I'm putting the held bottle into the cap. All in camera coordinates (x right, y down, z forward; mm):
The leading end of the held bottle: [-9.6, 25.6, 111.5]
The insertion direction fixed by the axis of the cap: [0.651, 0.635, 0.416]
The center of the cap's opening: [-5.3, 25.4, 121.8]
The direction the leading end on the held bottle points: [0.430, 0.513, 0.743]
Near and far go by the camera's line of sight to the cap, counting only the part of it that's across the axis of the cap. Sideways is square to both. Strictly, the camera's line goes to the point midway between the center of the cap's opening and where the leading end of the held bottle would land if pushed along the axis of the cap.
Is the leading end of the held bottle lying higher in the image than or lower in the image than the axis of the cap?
lower
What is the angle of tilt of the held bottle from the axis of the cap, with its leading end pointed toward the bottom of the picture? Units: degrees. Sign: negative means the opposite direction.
-1
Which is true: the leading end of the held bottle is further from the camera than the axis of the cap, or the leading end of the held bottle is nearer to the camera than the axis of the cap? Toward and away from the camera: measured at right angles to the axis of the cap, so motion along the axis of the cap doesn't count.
nearer
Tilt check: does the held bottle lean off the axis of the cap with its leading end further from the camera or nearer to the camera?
further
